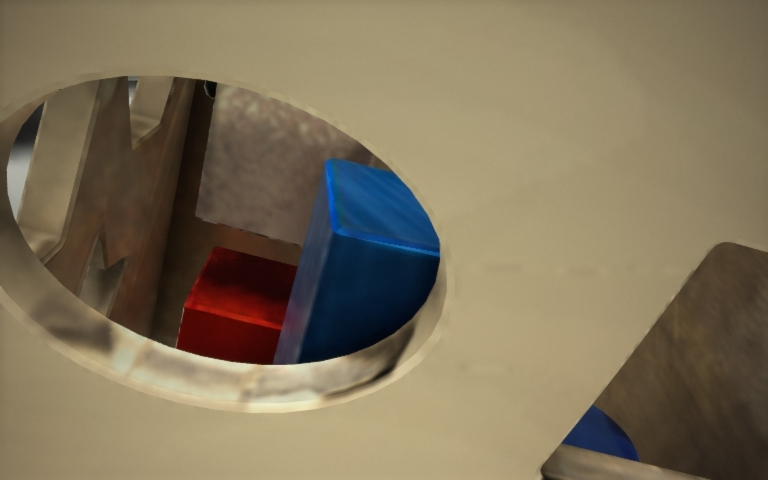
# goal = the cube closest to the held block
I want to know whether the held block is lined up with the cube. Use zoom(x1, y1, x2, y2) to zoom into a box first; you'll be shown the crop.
zoom(40, 80, 360, 400)
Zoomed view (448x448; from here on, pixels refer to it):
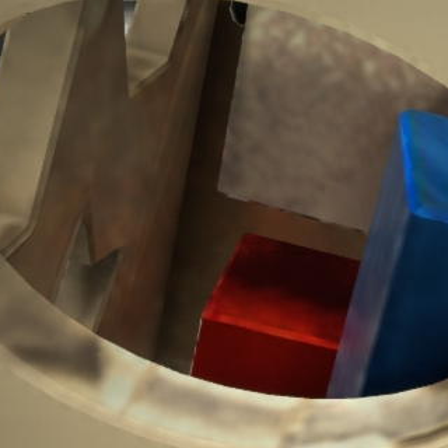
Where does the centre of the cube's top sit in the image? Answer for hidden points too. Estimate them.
[317, 290]
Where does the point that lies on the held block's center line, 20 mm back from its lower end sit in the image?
[373, 60]
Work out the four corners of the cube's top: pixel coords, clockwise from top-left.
[243, 229], [413, 271], [404, 361], [199, 313]
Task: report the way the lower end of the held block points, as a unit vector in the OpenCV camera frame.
[-0.25, 0.91, 0.32]
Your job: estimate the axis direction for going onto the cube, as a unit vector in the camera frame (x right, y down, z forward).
[-0.28, 0.89, 0.37]
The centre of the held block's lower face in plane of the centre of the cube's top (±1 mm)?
No
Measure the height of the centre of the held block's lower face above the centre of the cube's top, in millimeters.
16.7 mm
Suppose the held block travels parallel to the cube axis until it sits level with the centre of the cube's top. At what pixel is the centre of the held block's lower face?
[319, 290]
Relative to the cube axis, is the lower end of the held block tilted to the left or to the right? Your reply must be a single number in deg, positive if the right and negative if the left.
1.5
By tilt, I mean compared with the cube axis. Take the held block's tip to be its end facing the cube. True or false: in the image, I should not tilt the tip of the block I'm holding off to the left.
False
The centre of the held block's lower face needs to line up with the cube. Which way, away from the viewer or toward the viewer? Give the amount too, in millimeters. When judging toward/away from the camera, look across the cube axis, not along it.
Toward, 0.1 mm
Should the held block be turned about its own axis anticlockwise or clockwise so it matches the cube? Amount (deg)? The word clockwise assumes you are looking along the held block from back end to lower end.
Anticlockwise, 6.8°
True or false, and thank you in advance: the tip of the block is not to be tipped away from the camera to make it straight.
False
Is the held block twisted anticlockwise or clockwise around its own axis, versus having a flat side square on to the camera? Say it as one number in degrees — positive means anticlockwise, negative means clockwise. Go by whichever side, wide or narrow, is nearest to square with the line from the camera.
-8.3
